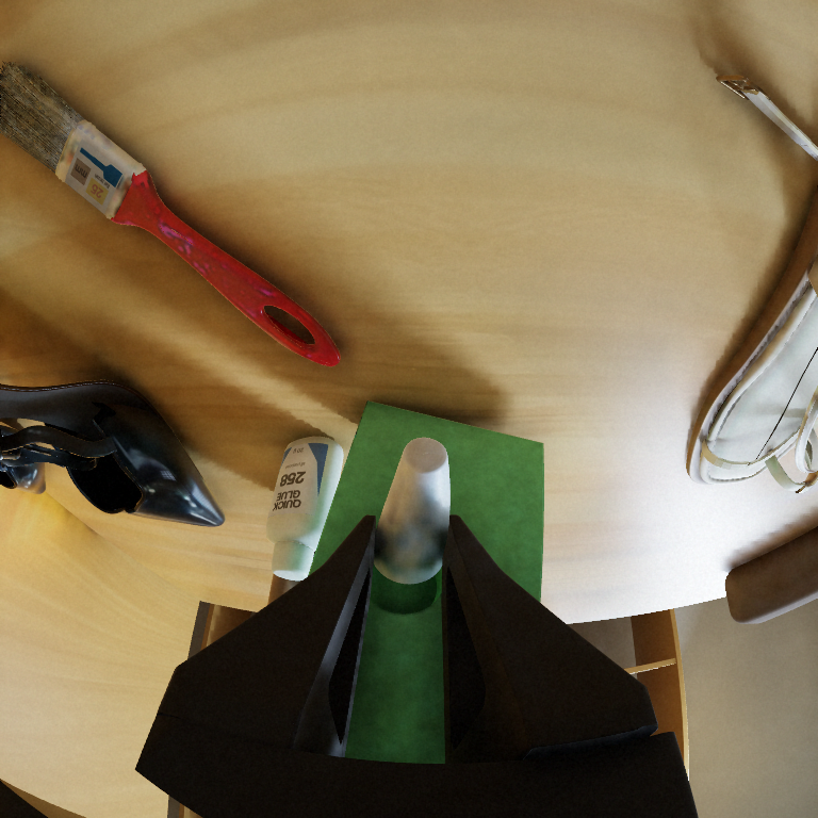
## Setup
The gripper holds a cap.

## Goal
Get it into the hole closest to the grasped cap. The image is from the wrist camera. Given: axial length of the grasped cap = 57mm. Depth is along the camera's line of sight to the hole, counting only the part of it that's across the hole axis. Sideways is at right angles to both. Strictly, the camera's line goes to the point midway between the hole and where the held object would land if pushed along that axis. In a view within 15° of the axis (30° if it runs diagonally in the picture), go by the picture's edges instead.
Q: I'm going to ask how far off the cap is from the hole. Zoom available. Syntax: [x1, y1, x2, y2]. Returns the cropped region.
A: [230, 370, 500, 640]
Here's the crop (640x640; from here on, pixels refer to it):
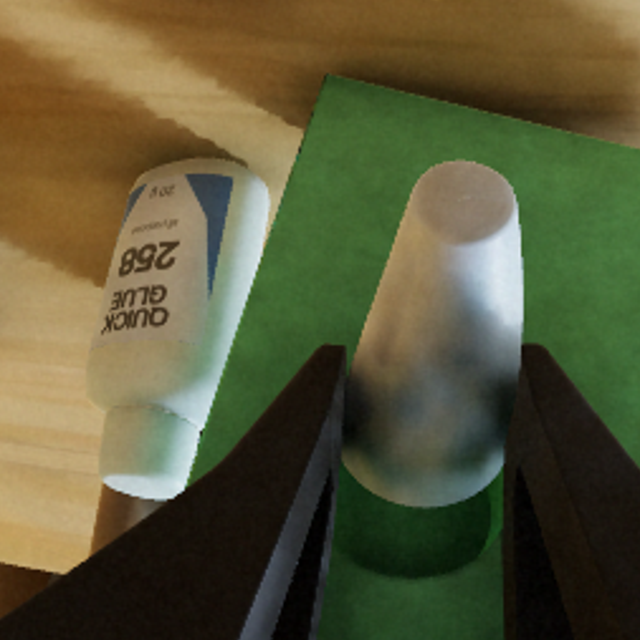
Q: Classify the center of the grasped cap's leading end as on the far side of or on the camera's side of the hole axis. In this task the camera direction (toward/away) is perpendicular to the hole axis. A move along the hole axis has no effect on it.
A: far side
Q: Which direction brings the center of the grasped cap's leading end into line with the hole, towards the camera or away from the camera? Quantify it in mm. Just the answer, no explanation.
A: towards, 4.5 mm
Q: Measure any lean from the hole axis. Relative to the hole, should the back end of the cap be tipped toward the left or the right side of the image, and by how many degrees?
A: Toward the right side, 4.1 degrees
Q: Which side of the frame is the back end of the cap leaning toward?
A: Left
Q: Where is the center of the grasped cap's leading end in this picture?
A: (422, 431)
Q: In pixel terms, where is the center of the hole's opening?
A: (408, 484)
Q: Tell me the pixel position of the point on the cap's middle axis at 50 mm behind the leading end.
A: (457, 238)
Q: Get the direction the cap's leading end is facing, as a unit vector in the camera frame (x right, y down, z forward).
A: [-0.07, 0.65, 0.76]
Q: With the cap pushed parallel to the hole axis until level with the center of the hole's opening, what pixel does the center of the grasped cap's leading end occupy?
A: (412, 454)
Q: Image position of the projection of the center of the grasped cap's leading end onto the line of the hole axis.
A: (417, 464)
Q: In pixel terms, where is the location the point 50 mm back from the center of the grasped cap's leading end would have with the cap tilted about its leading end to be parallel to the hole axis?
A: (498, 244)
